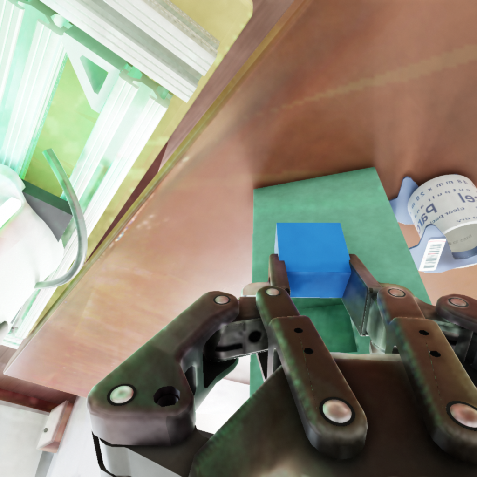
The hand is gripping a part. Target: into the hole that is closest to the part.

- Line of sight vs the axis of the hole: 30.7°
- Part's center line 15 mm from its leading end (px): x=309, y=257
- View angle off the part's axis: 39.6°
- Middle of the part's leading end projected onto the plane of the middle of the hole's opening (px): x=311, y=301
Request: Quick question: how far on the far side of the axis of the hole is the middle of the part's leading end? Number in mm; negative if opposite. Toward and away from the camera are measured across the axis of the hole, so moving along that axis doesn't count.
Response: 13.3
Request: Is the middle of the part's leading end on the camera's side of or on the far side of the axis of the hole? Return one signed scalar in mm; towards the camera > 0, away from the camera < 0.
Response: -13.3
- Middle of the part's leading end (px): x=306, y=277
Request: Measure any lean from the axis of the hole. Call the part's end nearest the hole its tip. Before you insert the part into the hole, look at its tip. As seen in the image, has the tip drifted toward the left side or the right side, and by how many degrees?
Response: The left side, 13.9 degrees
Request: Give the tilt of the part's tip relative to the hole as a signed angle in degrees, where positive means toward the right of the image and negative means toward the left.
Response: -13.9°
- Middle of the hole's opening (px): x=316, y=322
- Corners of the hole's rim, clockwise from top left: x=281, y=297, x=346, y=289, x=359, y=351, x=284, y=357
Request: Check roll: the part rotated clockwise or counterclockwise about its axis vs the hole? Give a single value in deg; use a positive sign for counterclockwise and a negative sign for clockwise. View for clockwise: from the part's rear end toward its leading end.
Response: 1.0
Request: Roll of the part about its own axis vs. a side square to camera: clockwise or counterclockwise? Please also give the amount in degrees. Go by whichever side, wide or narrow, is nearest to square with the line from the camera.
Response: 14.7° counterclockwise
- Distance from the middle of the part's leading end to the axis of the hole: 13.3 mm
